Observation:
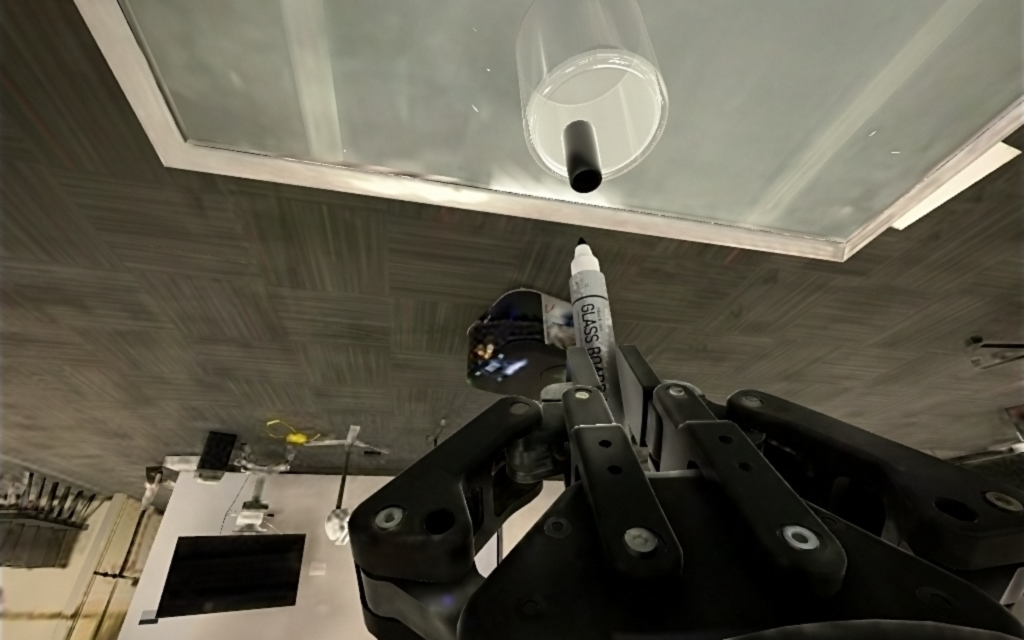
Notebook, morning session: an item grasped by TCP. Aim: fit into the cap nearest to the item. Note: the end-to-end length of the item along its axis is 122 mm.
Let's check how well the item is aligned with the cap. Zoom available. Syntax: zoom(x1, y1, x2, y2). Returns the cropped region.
zoom(500, 150, 650, 300)
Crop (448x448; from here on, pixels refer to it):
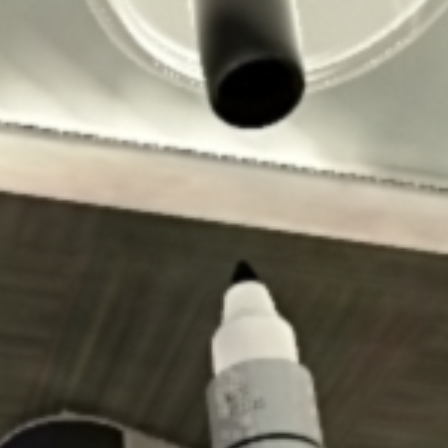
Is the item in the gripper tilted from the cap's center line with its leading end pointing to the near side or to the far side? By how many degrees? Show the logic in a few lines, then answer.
Leading end at [242, 262]
30 mm back along its center line: [263, 421]
If it were straight, that would be at [264, 415]
The difference has a component of 5.9 px to the far side
At about 3.97 px/mm, that's 5.9 / 3.97 = 1.5 mm
Its tail end leans asin(1.5 / 30) = 3° that way, so its leading end points to the near side
Answer: 3° to the near side
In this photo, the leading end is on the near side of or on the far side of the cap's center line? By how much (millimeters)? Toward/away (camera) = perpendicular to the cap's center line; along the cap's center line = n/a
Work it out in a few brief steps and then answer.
Leading end at [242, 262], cap at [257, 92]
Gap along the axis ≈ 30.1 mm
Pushed straight in, it lands at [222, 132]
Its miss has a component of 31.0 px to the far side
Scale that way ≈ 4.61 px/mm
Offset = 31.0 / 4.61 = 6.7 mm
Answer: 6.7 mm to the far side
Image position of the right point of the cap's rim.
[298, 83]
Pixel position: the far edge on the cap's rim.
[261, 123]
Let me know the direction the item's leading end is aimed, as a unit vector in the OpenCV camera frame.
[-0.03, -0.87, 0.49]
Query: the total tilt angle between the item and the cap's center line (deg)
3
